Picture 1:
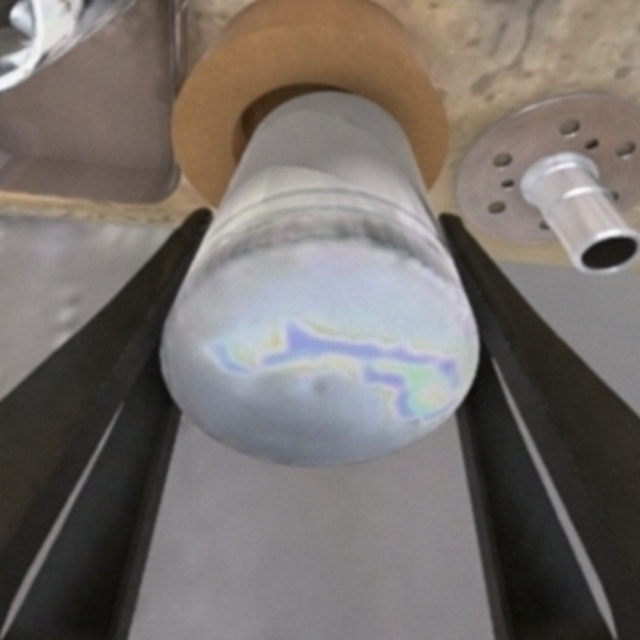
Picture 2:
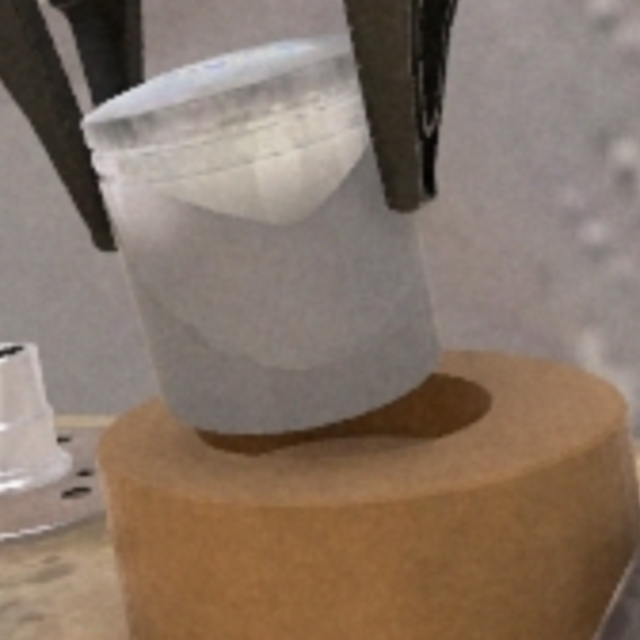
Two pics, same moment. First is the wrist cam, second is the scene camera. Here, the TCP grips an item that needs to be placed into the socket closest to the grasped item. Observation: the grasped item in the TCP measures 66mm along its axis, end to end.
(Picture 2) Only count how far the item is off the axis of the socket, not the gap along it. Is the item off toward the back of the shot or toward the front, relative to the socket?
Toward the back
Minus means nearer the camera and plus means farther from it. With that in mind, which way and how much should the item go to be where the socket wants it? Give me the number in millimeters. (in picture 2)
-1.6 mm
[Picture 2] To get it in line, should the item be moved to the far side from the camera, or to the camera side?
To the camera side, 1.6 mm.
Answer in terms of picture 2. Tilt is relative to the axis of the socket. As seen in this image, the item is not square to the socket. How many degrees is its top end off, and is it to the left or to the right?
4 degrees, to the left
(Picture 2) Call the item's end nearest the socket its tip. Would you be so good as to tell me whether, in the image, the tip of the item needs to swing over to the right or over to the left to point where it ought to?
It needs to swing 4° over to the left.
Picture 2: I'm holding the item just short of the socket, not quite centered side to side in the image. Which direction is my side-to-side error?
Leftward.
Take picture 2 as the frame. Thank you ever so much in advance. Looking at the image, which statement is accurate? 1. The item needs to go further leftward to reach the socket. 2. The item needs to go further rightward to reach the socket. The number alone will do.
2
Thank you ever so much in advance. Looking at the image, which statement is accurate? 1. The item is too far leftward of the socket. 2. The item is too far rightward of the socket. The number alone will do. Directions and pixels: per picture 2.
1
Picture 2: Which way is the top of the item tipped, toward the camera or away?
toward
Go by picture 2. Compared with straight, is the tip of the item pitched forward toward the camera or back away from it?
The tip is pitched back away from the camera.
